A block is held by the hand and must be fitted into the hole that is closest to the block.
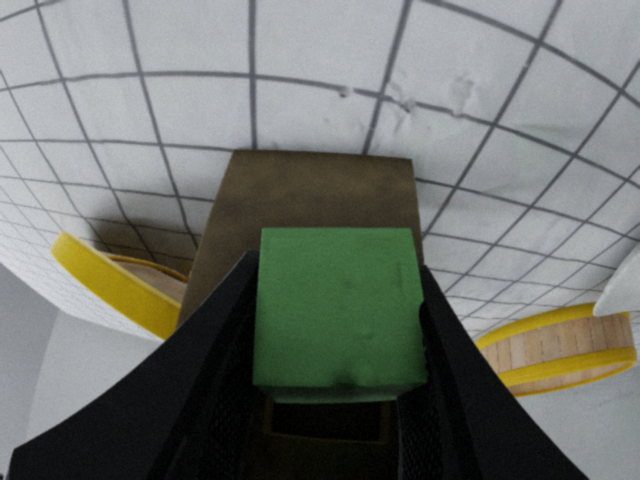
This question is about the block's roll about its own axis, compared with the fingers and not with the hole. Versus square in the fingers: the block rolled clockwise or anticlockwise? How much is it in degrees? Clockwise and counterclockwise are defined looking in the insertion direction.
anticlockwise, 6°
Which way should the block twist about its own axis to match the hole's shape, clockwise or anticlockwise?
clockwise
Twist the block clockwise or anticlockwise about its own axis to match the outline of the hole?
clockwise
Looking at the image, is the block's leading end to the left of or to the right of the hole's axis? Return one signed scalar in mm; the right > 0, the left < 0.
2
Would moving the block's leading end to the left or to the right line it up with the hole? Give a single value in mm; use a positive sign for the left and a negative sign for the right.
2
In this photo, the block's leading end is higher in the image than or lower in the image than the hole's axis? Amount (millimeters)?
higher, 10 mm
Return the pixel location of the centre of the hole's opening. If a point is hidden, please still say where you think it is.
[330, 378]
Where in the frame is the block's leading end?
[335, 343]
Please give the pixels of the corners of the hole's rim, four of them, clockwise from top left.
[278, 314], [391, 322], [388, 443], [261, 433]
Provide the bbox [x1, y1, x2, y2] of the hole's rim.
[261, 314, 391, 443]
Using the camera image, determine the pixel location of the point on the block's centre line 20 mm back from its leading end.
[339, 320]
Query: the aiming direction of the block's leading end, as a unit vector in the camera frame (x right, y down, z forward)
[0.00, 0.56, 0.83]
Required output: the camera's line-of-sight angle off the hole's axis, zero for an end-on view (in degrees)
8°
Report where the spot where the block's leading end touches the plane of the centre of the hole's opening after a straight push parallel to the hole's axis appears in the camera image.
[335, 343]
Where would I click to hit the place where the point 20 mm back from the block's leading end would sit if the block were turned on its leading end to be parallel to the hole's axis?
[338, 321]
